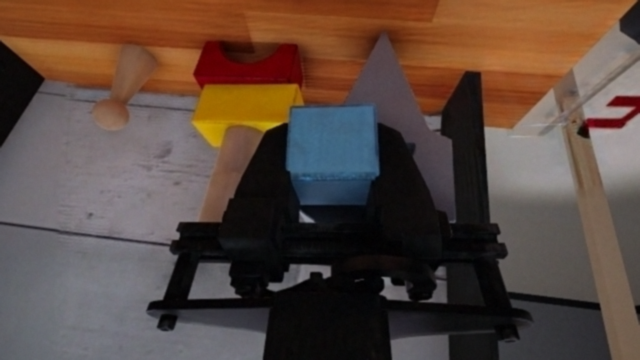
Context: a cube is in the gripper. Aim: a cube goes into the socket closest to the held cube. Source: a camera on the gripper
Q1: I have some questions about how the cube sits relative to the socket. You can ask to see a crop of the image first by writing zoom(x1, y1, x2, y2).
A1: zoom(230, 60, 480, 310)
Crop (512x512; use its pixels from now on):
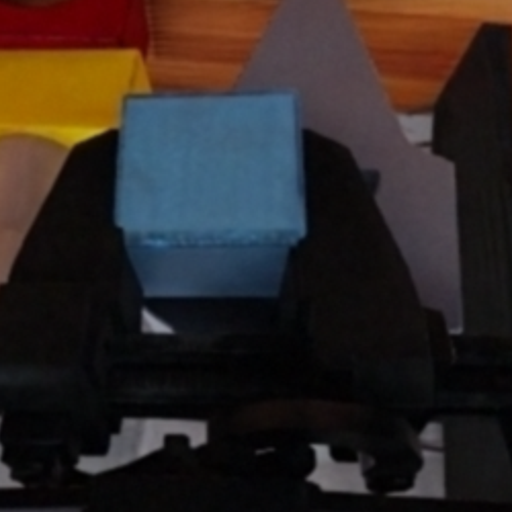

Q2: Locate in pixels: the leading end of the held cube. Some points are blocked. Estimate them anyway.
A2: [214, 231]

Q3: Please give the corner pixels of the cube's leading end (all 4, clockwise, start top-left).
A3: [144, 171], [285, 168], [291, 298], [138, 298]

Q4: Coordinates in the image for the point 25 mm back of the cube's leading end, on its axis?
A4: [209, 174]

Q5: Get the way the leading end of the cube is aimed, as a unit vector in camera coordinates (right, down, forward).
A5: [0.08, 0.37, 0.93]

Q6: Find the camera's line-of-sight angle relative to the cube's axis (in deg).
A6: 23°

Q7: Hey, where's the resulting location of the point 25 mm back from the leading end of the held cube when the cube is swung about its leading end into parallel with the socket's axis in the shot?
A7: [196, 166]

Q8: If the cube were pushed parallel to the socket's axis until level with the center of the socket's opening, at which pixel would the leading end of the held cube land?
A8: [218, 248]

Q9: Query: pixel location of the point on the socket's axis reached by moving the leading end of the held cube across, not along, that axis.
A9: [296, 215]

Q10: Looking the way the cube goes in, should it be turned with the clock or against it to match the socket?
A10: With it

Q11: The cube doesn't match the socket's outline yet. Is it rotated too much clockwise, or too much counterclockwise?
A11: It's rotated too much counterclockwise.

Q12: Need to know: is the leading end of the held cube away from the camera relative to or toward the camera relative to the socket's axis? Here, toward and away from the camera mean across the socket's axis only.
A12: Toward

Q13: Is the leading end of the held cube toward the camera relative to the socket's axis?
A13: Yes

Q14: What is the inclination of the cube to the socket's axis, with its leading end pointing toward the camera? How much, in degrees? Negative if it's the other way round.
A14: -4

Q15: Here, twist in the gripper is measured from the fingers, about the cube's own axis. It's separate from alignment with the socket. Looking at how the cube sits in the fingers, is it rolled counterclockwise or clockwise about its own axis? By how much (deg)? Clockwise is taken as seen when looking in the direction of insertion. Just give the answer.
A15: 0°

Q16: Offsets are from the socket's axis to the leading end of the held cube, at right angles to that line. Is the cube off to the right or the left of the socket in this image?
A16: The left
